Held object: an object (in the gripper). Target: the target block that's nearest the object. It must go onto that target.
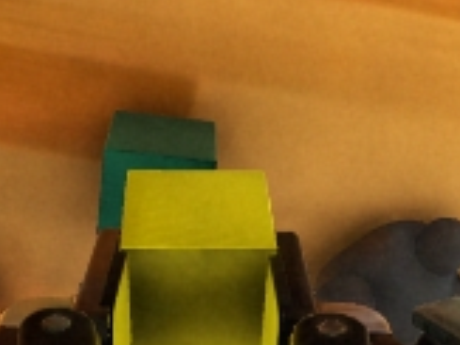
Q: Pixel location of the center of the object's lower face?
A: (195, 225)
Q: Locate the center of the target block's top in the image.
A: (154, 206)
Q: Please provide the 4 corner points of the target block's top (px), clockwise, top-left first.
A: (103, 147), (218, 161), (204, 260), (94, 248)
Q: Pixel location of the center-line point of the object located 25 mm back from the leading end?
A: (196, 296)
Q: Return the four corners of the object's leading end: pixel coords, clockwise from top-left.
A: (127, 168), (264, 169), (257, 277), (129, 276)
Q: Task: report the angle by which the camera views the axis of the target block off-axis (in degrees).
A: 26.5 deg
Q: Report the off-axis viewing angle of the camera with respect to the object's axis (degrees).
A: 34.0 deg
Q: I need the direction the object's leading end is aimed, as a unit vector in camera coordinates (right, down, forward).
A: [-0.03, -0.31, 0.95]
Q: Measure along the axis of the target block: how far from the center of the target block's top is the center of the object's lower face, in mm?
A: 36.4 mm
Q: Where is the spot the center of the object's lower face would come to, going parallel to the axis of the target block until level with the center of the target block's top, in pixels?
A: (196, 159)
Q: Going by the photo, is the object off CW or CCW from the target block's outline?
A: It's off 5.5° CCW.
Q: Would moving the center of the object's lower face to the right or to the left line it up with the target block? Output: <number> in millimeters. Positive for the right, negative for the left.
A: -9.8
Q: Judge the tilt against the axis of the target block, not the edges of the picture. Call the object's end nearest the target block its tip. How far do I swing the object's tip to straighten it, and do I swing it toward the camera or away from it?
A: 6.3°, away from the camera
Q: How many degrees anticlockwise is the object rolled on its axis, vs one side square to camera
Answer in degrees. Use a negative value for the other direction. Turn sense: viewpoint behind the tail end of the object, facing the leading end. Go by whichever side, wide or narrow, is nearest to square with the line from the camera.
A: -2.3
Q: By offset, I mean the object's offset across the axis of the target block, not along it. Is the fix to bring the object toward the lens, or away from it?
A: Away from the lens, 14.2 mm.
